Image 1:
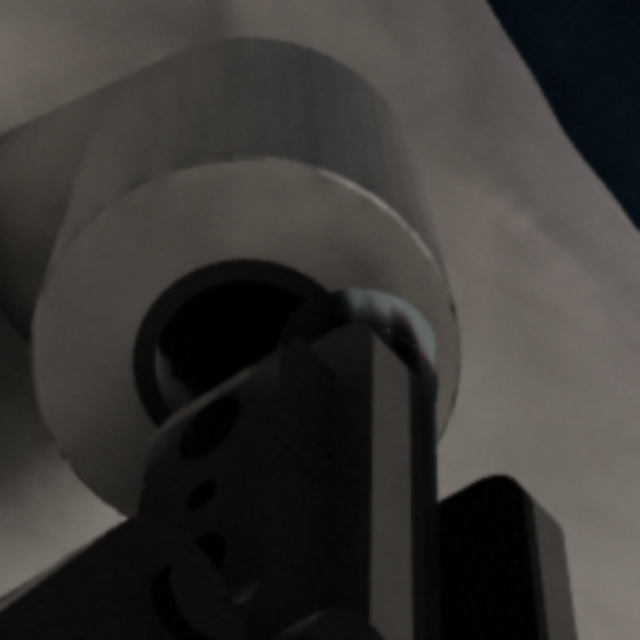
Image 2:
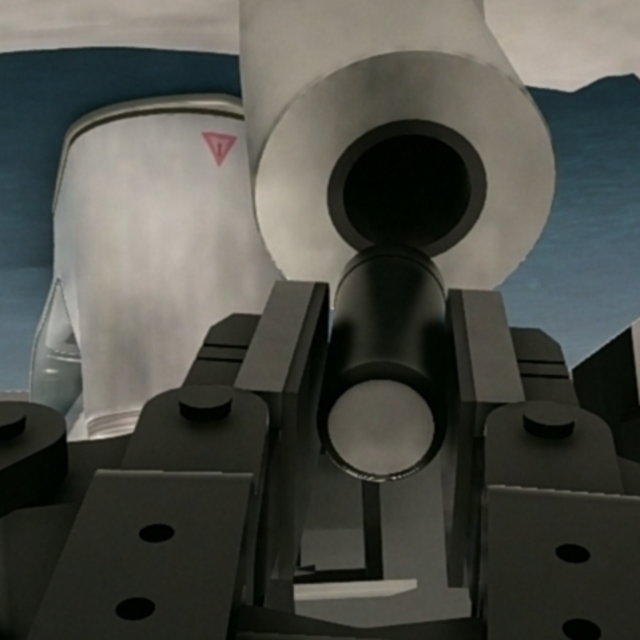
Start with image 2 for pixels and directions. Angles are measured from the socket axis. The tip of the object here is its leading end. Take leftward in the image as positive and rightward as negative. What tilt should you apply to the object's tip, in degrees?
6°
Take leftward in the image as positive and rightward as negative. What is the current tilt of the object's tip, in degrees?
-6°
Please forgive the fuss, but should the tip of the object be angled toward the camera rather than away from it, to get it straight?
Yes
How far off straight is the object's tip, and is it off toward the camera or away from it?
15°, away from the camera
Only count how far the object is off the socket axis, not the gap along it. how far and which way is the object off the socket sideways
6.5 mm left
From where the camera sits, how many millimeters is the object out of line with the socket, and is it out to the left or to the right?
6.5 mm, to the left
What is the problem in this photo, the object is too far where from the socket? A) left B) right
A
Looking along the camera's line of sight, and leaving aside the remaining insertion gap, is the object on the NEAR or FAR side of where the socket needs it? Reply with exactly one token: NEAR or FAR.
FAR
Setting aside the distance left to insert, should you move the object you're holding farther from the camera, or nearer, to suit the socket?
Nearer
